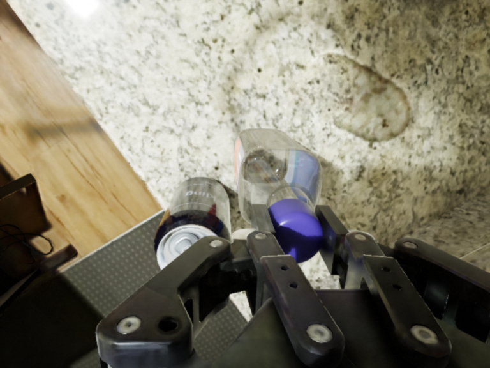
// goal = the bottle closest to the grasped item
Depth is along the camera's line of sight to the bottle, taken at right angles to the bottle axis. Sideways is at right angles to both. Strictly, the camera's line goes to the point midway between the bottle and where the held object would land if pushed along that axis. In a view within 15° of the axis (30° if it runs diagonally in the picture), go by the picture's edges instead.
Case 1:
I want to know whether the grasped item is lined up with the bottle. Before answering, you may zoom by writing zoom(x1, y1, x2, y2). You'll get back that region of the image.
zoom(210, 160, 330, 280)
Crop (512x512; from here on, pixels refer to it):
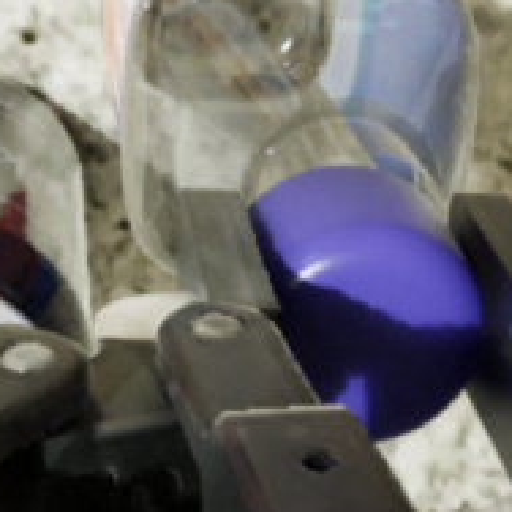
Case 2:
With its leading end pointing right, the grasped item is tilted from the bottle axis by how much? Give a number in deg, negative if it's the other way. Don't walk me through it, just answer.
2
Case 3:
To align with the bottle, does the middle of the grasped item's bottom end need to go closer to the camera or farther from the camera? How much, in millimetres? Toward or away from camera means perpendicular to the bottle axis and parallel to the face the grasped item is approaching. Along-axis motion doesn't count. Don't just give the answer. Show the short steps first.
Leading end at (334, 271), bottle at (362, 235)
Gap along the axis ≈ 11.6 mm
Pushed straight on, it lands at (317, 235)
Its miss has a component of 20.1 px closer to the camera
Scale that way ≈ 6.39 px/mm
Offset = 20.1 / 6.39 = 3.1 mm
So: Farther, 3.1 mm
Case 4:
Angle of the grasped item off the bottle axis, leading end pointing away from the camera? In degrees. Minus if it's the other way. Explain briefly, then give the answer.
If it were straight, the grasped item would be seen about 28° from end-on
It's seen about 31° from end-on
Its rear end leans 31 - 28 = 3° farther from the camera, so its leading end points closer to the camera
So: -3
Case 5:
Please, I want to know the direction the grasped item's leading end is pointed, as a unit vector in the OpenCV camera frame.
[-0.07, -0.36, 0.93]
